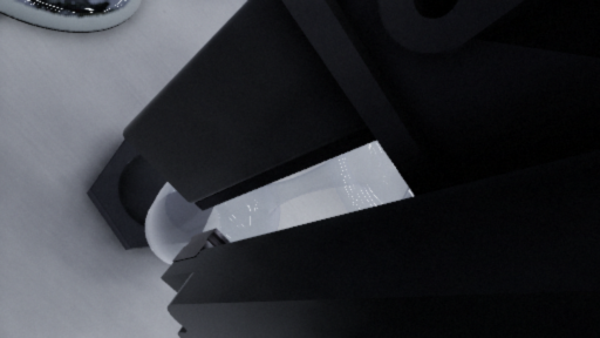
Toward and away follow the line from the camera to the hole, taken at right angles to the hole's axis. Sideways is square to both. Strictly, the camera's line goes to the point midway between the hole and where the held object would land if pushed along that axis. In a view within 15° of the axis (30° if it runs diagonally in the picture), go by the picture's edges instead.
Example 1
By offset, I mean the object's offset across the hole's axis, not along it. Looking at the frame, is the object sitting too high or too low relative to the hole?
Too low

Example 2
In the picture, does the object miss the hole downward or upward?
It misses downward in the picture.
